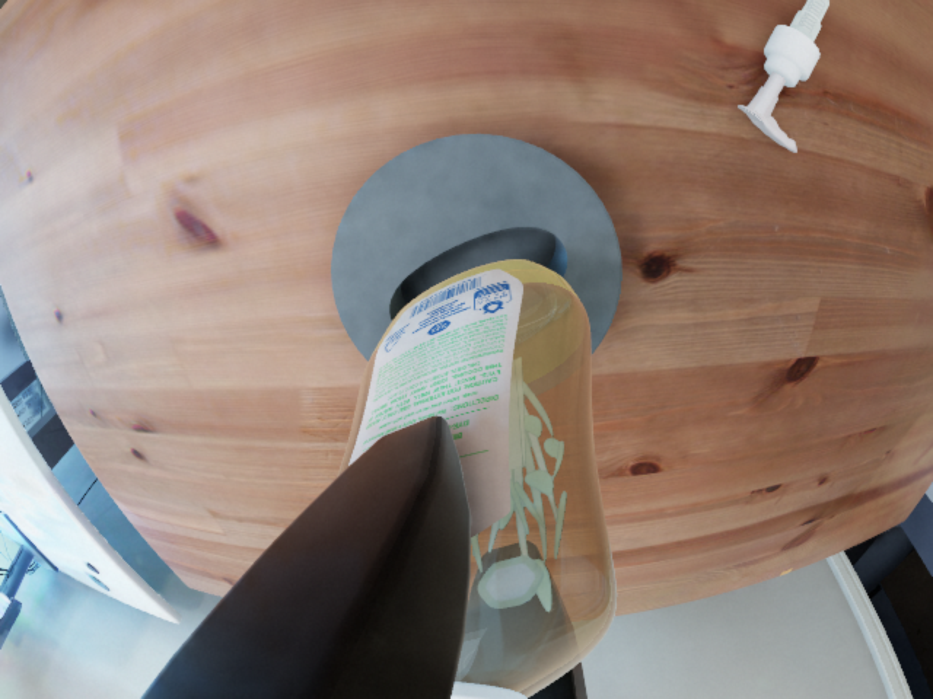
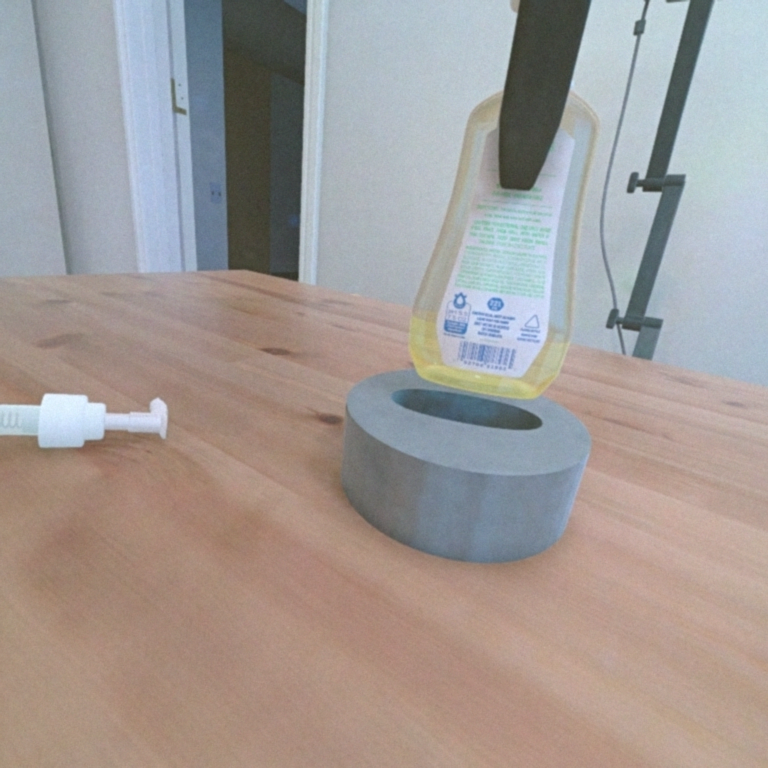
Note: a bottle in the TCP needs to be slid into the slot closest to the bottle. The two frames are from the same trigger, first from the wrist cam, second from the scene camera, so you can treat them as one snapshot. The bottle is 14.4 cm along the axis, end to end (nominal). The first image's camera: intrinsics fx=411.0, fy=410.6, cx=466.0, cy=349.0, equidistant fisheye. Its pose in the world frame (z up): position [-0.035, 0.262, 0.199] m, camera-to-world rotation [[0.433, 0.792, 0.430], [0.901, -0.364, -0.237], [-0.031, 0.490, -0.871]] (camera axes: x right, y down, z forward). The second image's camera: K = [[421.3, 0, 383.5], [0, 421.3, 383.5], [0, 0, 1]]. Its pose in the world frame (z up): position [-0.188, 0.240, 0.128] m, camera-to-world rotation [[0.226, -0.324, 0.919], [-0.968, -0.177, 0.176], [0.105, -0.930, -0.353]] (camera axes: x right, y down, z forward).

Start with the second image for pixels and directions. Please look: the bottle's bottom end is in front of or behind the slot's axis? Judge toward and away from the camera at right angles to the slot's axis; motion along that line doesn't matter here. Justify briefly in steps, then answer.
The second image: leading end at (476, 381), slot at (464, 407)
The first image: leading end at (473, 316), slot at (476, 287)
Let g be the gap along the axis, d the offset away from the second image's camera, and s the offset to the right in the second image
s ≈ 3.4 mm
In the second image it looks 14.7 mm out along the axis: 0.93 g + 0.38 d = 14.7
In the first image it looks 11.0 mm out along the axis: 0.35 g + 0.85 d + 0.39 s = 11.0
Solving: g = 13.4 mm, d = 5.9 mm
So: behind

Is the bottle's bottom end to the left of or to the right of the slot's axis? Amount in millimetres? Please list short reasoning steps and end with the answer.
Leading end at (476, 381), slot at (464, 407)
Gap along the axis ≈ 13.6 mm
Pushed straight in, it lands at (471, 405)
Its miss has a component of 6.7 px to the right
Scale that way ≈ 1.96 px/mm
Offset = 6.7 / 1.96 = 3.4 mm
So: 3.4 mm right
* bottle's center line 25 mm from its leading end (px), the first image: (471, 349)
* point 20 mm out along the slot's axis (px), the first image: (475, 307)
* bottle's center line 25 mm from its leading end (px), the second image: (486, 334)
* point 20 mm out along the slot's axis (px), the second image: (471, 371)
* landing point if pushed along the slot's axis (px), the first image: (473, 302)

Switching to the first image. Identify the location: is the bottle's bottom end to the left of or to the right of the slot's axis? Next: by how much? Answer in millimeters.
0.7 mm left
